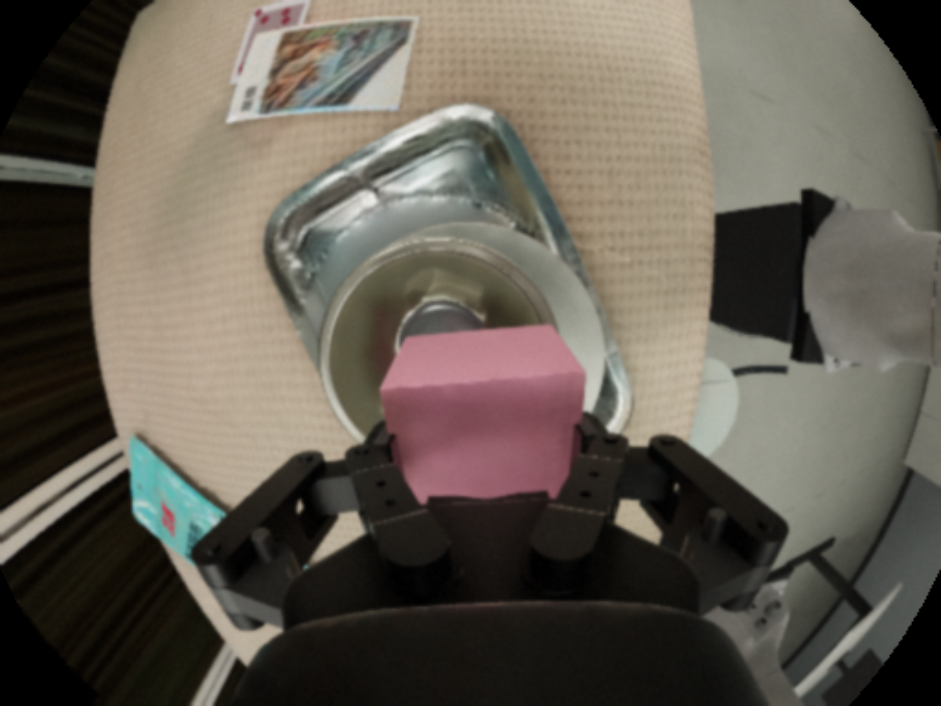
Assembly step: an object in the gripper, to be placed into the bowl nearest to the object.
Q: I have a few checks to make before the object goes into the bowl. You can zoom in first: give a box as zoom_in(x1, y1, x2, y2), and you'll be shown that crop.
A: zoom_in(280, 180, 730, 630)
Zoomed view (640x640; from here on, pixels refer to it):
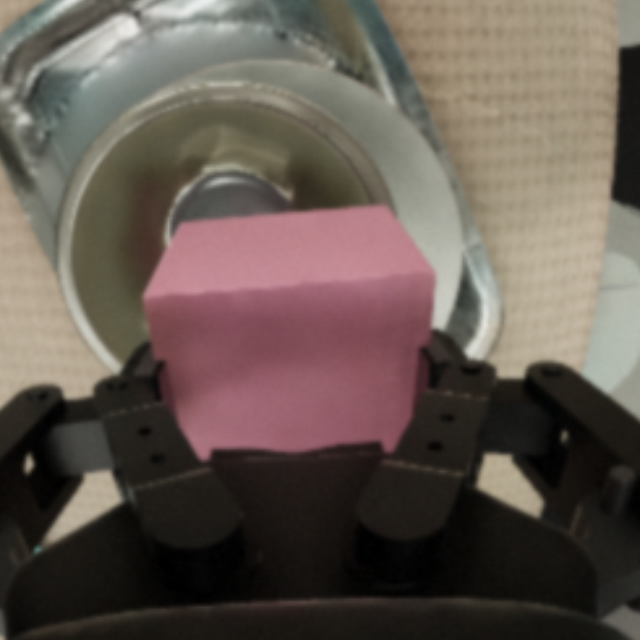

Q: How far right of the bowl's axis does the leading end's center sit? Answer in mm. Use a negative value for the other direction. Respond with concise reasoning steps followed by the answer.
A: Leading end at (288, 305), bowl at (222, 264)
Gap along the axis ≈ 11.2 mm
Pushed straight in, it lands at (287, 295)
Its miss has a component of 67.0 px right
Scale that way ≈ 2.64 px/mm
Offset = 67.0 / 2.64 = 25.4 mm
Final answer: 25.4

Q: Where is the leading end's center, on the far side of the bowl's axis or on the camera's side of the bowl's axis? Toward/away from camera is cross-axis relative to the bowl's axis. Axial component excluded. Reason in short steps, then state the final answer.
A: Leading end at (288, 305), bowl at (222, 264)
Gap along the axis ≈ 11.2 mm
Pushed straight in, it lands at (287, 295)
Its miss has a component of 25.5 px away from the camera
Scale that way ≈ 2.53 px/mm
Offset = 25.5 / 2.53 = 10.1 mm
Final answer: far side

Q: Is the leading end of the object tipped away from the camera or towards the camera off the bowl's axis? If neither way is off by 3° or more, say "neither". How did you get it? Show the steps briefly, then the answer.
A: If it were straight, the object would be seen about 20° from end-on
It's seen about 28° from end-on
Its back end leans 28 - 20 = 8° away from the camera, so its leading end points towards the camera
Final answer: towards
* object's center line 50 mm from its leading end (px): (293, 390)
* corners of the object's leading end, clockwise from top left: (176, 217), (388, 203), (382, 377), (203, 388)
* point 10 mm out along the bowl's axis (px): (220, 271)
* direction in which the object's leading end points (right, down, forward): [0.00, -0.36, 0.93]
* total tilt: 8°
